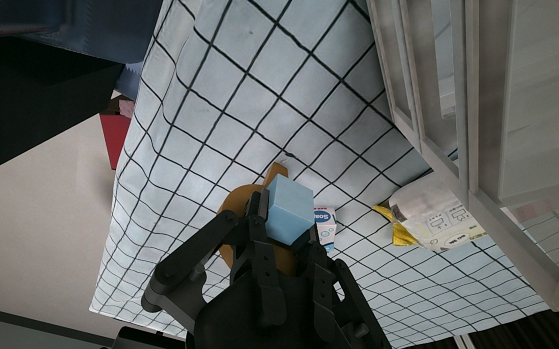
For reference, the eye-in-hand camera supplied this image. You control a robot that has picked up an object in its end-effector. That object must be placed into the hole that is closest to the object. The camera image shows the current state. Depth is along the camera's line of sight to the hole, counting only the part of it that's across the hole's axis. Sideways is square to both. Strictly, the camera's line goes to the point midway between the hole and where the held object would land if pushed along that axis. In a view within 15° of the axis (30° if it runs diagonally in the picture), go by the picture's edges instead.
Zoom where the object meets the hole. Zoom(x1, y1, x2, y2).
zoom(220, 180, 320, 280)
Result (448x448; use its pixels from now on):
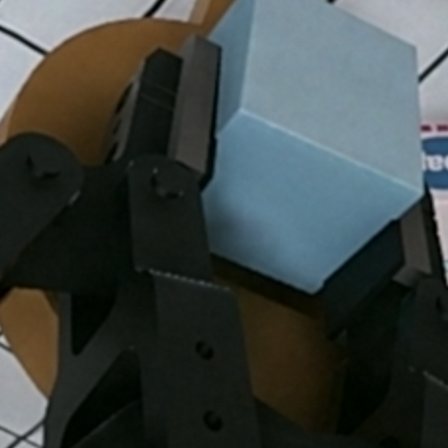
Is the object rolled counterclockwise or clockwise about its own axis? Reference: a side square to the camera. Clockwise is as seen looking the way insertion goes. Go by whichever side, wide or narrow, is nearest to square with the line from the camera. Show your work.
Across its leading end, its midline runs from (159, 147) to (317, 216)
Square to the camera, that would run from (174, 121) to (307, 246)
So it's rolled about 27° counterclockwise
Answer: counterclockwise
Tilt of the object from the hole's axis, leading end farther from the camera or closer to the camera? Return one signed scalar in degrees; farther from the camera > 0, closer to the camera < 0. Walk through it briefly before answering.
If it were straight, the object would be seen about 49° from end-on
It's seen about 45° from end-on
Its tail end leans 49 - 45 = 4° closer to the camera, so its leading end points farther from the camera
Answer: 4
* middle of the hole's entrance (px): (248, 208)
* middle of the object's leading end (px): (240, 183)
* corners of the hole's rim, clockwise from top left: (178, 103), (326, 175), (324, 323), (152, 248)
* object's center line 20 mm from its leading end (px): (293, 124)
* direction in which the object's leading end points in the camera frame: [-0.50, 0.65, 0.58]
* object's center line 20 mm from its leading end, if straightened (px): (296, 121)
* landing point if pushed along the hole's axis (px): (231, 192)
